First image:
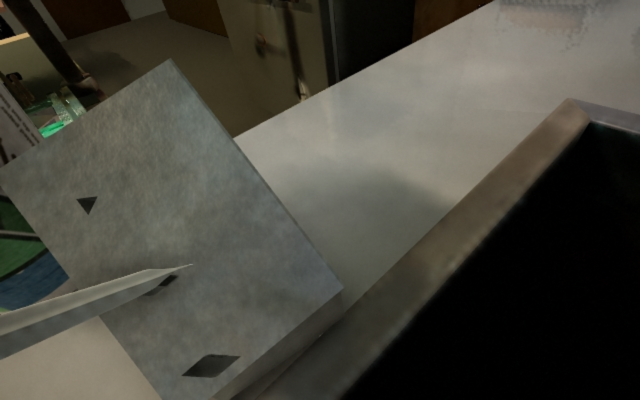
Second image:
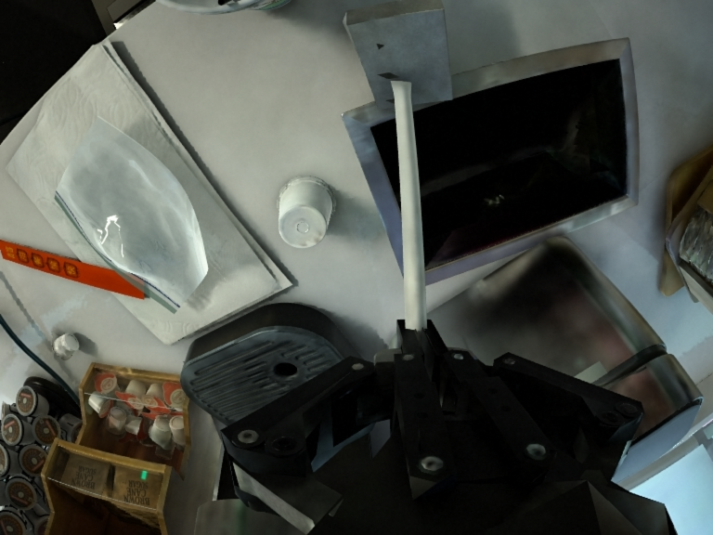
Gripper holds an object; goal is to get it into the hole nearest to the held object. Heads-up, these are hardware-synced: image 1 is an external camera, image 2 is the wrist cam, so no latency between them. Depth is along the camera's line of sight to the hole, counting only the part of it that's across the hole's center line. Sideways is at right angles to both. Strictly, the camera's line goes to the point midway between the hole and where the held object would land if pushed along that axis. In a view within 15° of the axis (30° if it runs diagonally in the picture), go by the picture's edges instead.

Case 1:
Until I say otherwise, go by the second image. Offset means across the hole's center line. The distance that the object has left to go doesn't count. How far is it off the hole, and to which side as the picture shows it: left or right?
7.2 mm to the right
